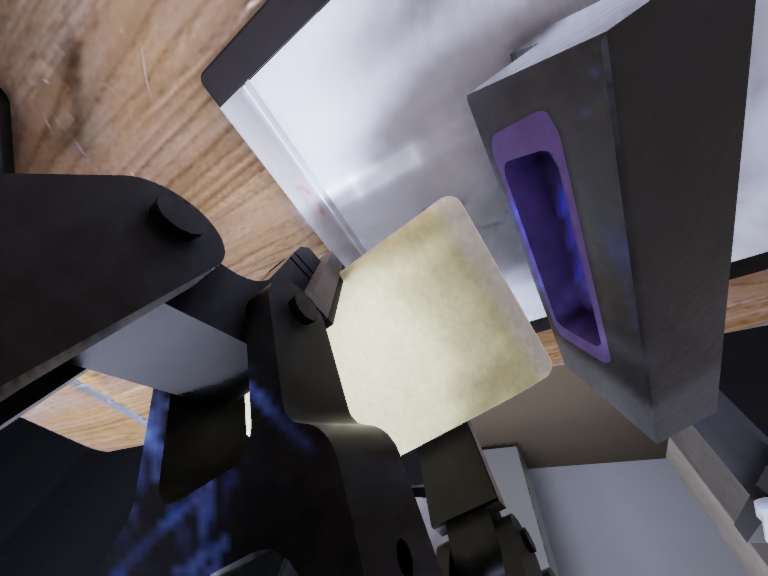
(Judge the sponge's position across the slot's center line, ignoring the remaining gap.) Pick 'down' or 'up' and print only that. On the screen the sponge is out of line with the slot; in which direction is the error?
up

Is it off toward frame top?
Yes

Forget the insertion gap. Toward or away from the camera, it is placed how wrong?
Too much toward the camera

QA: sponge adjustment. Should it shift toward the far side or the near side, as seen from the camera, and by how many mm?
Far side, 6.0 mm

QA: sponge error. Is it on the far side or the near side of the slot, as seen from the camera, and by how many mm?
Near side, 6.0 mm

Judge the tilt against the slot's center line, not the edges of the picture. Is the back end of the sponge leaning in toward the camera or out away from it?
away

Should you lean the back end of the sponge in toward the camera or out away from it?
toward
